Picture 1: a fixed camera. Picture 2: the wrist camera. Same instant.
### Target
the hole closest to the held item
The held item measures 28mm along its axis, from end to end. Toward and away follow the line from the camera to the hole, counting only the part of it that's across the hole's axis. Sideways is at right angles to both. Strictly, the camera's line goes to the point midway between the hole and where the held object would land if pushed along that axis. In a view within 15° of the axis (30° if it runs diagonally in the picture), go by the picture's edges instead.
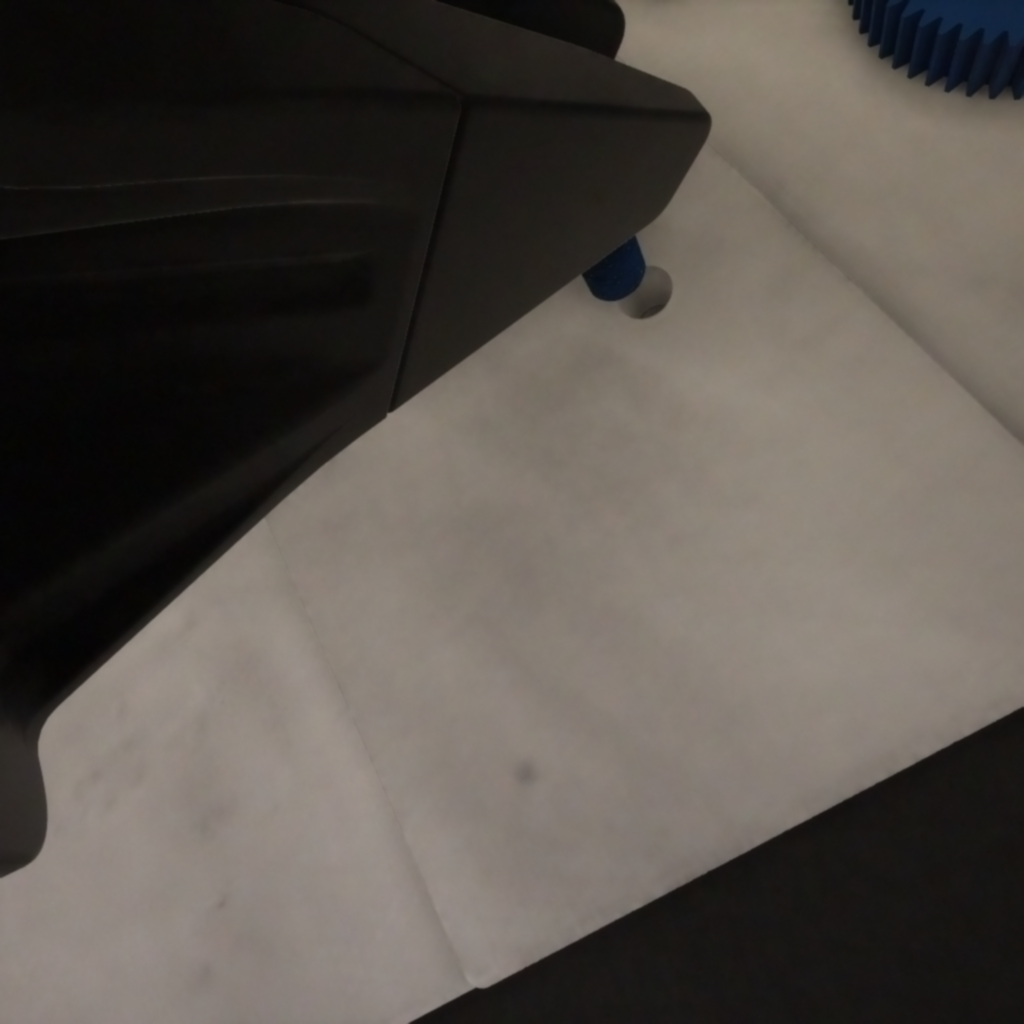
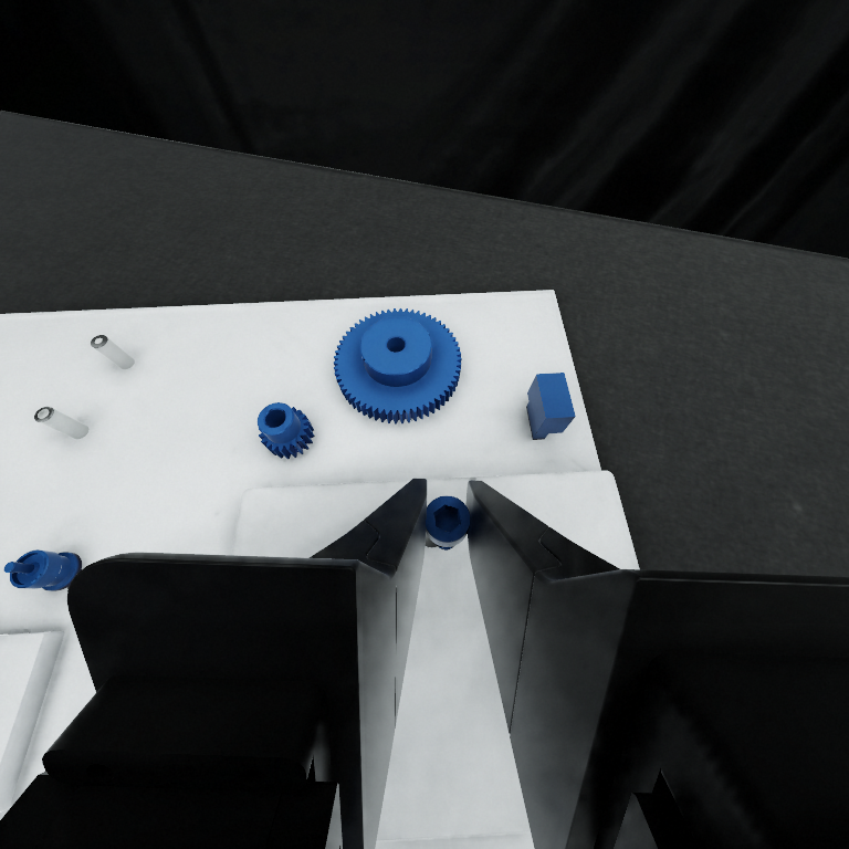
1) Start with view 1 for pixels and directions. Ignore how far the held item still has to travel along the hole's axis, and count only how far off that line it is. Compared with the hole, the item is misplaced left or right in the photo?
Left
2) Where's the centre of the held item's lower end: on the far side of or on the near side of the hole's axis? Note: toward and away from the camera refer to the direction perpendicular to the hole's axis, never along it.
Near side
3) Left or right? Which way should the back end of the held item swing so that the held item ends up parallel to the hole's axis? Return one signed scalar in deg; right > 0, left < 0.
-2
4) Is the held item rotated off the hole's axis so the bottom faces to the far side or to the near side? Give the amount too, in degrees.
2° to the near side
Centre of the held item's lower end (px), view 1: (616, 274)
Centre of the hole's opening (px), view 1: (643, 291)
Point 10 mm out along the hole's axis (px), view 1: (629, 259)
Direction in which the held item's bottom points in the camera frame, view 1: [0.39, 0.19, 0.90]
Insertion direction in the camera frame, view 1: [0.41, 0.16, 0.90]
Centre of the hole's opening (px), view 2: (431, 535)
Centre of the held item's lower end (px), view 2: (445, 537)
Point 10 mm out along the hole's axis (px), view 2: (431, 530)
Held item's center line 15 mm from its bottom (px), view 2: (446, 528)
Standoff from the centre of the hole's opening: 16.2 mm
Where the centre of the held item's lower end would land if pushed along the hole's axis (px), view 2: (443, 544)
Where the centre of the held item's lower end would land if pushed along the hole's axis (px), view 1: (642, 324)
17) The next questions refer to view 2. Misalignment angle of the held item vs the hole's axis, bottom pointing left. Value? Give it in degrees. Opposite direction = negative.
-1
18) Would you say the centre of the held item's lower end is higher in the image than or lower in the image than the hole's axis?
Lower
